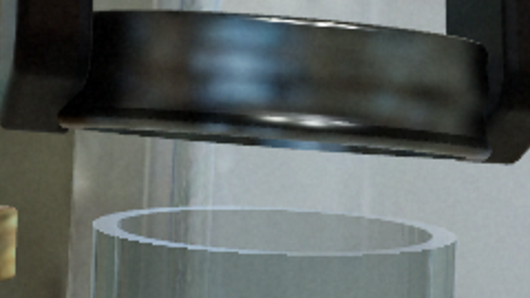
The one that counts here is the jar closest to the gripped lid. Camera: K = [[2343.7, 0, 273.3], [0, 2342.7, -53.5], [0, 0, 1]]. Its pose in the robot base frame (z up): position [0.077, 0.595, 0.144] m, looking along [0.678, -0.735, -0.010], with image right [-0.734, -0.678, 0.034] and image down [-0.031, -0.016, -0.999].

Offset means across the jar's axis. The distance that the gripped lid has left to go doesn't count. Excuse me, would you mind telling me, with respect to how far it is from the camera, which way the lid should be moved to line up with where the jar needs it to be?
Farther from the camera

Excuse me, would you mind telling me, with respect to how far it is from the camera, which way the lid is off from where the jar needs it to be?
Too near the camera

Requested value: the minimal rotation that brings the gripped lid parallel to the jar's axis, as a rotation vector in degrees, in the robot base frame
[-7, -3, 0]

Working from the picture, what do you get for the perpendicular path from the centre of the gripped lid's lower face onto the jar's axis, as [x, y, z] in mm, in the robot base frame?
[2.4, -3.2, 0.0]

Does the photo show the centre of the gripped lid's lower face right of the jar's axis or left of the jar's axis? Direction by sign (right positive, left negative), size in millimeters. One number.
-0.4

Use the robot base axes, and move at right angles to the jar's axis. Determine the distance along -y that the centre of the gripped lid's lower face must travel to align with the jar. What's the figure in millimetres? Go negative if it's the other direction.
3.2

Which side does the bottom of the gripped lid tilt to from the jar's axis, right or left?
Left

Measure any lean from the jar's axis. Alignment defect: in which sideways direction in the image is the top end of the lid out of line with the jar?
Right

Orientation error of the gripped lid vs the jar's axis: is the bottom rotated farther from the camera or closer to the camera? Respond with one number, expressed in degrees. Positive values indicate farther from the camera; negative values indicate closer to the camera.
-7

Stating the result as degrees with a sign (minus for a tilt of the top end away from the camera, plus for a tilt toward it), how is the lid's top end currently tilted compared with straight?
-7°
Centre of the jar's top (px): (274, 228)
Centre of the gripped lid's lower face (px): (273, 143)
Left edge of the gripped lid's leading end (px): (56, 126)
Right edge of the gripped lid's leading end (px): (490, 160)
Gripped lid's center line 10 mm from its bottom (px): (281, 44)
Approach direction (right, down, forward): [-0.03, 1.00, 0.01]
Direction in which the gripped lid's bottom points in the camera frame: [-0.08, 0.99, -0.11]
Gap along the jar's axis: 9.1 mm
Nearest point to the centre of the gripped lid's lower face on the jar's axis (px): (277, 140)
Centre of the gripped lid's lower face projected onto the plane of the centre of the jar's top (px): (270, 233)
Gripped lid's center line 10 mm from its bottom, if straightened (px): (276, 44)
